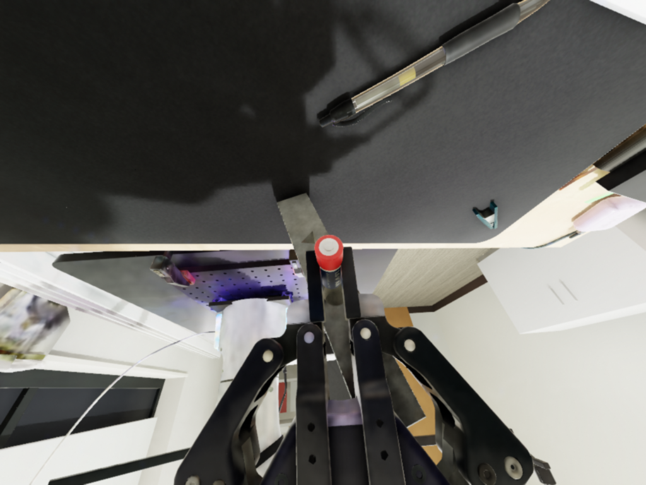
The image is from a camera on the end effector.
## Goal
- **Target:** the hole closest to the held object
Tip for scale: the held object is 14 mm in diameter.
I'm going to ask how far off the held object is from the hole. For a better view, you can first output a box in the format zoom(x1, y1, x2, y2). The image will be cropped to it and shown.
zoom(290, 220, 390, 320)
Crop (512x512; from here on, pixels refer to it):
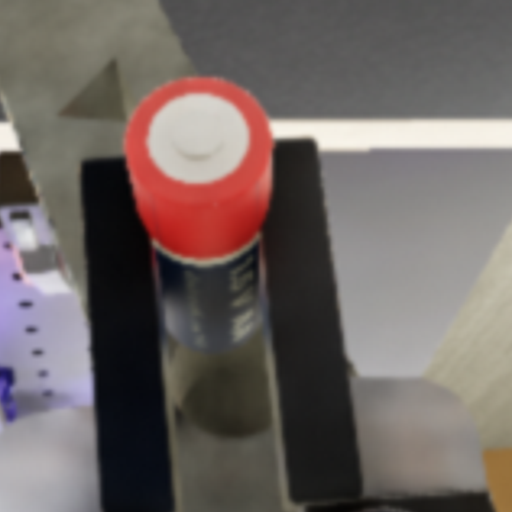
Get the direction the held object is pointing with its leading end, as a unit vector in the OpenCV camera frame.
[0.06, 0.48, 0.87]
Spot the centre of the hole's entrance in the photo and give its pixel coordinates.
[233, 374]
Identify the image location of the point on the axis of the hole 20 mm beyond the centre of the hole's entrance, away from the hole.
[228, 317]
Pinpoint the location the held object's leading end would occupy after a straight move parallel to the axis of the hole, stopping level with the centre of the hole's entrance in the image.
[216, 341]
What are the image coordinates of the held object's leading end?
[212, 305]
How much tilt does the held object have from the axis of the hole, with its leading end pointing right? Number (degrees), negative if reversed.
-1
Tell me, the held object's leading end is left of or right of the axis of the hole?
Left
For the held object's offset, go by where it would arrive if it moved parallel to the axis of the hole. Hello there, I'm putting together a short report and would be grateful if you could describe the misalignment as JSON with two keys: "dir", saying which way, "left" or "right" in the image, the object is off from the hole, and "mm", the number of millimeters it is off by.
{"dir": "left", "mm": 2.0}
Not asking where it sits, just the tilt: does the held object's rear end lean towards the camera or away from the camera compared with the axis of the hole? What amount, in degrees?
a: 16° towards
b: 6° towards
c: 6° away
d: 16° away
b
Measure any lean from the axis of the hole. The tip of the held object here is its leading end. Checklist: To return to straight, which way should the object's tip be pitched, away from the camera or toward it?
The tip should be pitched 6° toward the camera.
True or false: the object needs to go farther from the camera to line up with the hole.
False
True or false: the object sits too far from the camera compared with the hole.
True
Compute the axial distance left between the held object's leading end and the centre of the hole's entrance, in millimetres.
12.6 mm
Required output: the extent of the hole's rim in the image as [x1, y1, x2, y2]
[169, 315, 297, 437]
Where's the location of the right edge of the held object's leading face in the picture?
[263, 300]
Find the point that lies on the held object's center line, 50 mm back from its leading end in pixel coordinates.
[198, 135]
